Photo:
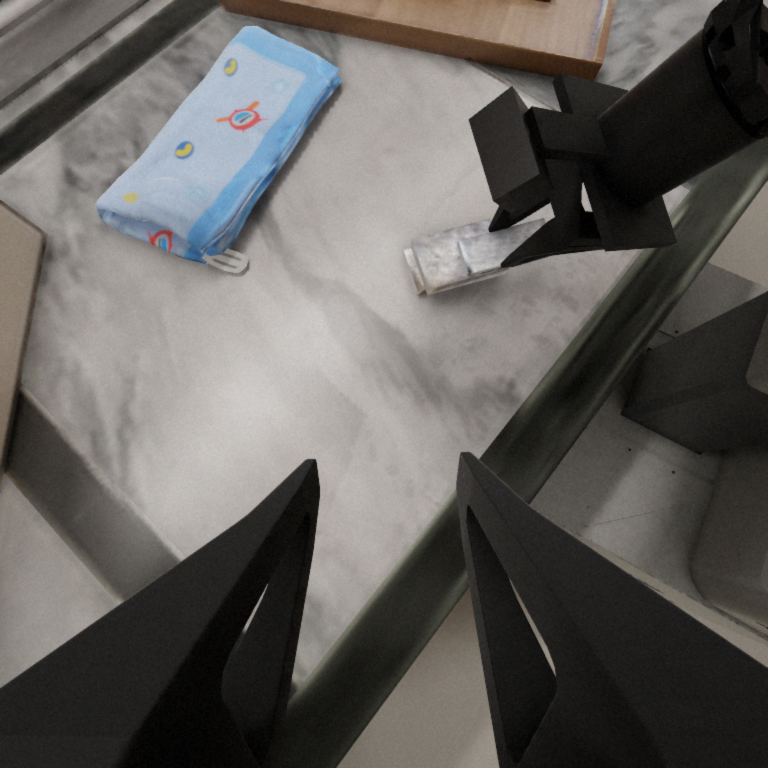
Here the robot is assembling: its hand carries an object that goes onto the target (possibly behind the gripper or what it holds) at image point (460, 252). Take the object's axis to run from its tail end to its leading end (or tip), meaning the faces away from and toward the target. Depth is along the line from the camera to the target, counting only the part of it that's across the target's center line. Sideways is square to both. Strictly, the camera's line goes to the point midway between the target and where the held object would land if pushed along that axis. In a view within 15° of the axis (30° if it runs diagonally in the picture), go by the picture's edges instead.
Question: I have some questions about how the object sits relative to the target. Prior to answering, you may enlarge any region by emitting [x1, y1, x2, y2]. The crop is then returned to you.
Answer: [340, 90, 650, 400]
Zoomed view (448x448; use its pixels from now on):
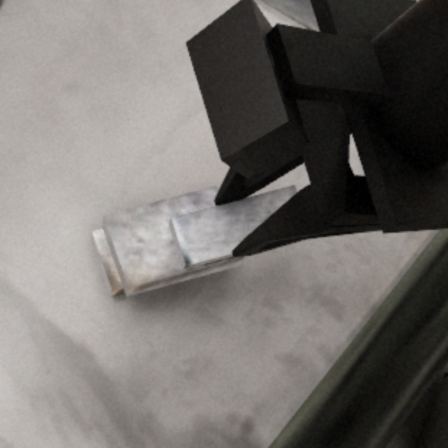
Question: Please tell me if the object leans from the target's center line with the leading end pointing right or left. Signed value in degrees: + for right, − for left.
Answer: -6
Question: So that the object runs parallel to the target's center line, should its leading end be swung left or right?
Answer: Right
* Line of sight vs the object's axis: 30 degrees
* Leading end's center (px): (235, 230)
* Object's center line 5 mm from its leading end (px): (238, 226)
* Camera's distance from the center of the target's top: 35.3 cm
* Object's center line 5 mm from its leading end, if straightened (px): (238, 225)
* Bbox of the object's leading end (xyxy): [168, 191, 303, 269]
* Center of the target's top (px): (173, 234)
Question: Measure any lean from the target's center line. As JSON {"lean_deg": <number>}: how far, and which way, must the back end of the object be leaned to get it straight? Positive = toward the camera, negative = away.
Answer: {"lean_deg": -9}
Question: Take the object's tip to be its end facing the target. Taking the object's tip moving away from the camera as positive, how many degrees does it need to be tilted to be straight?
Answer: -9°
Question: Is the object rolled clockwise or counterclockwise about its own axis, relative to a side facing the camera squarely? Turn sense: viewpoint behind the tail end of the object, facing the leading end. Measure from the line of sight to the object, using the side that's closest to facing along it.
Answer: Clockwise
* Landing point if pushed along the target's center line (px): (230, 241)
